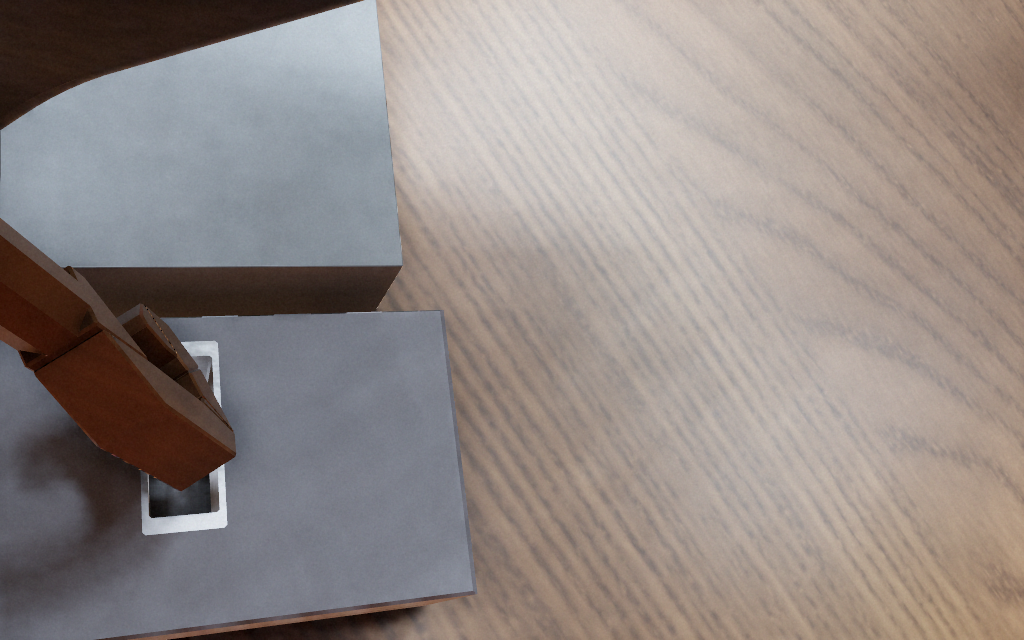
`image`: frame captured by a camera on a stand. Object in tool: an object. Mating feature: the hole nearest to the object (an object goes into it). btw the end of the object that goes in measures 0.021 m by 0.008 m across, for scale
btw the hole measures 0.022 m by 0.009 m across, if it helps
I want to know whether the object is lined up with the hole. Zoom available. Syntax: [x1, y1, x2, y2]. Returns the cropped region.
[0, 130, 510, 640]
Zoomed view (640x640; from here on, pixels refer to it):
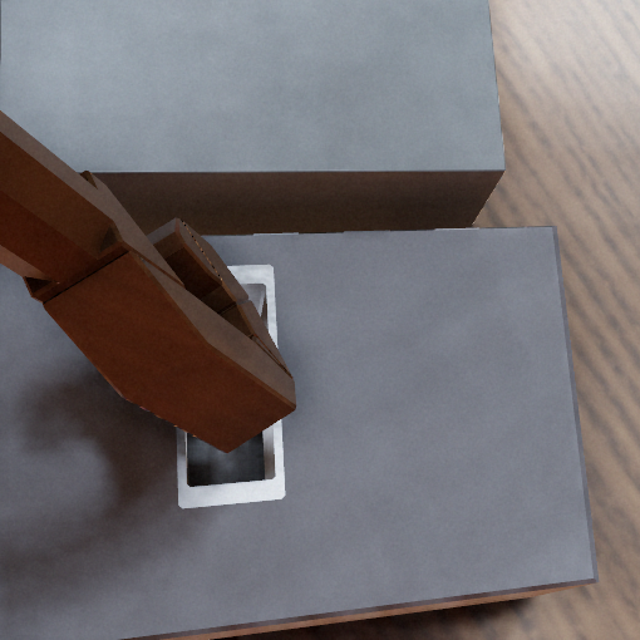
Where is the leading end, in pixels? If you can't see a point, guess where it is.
(239, 360)
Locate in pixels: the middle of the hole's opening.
(227, 381)
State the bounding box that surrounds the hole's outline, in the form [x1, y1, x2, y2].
[180, 282, 275, 487]
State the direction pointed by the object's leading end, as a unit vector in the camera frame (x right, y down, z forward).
[0.13, 0.39, 0.91]
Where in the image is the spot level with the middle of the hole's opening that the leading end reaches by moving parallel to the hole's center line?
(236, 382)
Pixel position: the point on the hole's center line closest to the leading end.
(229, 360)
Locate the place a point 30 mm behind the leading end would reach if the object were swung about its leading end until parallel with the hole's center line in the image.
(249, 278)
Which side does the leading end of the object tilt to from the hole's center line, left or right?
right
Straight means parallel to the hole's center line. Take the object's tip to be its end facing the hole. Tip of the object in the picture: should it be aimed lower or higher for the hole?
higher
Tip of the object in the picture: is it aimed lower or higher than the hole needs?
lower
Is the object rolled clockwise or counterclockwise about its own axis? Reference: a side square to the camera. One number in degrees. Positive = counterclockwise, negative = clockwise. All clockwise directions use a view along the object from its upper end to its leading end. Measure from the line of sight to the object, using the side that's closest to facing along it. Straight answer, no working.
-22.7
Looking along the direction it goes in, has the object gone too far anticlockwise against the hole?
Yes
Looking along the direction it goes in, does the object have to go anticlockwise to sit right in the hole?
No
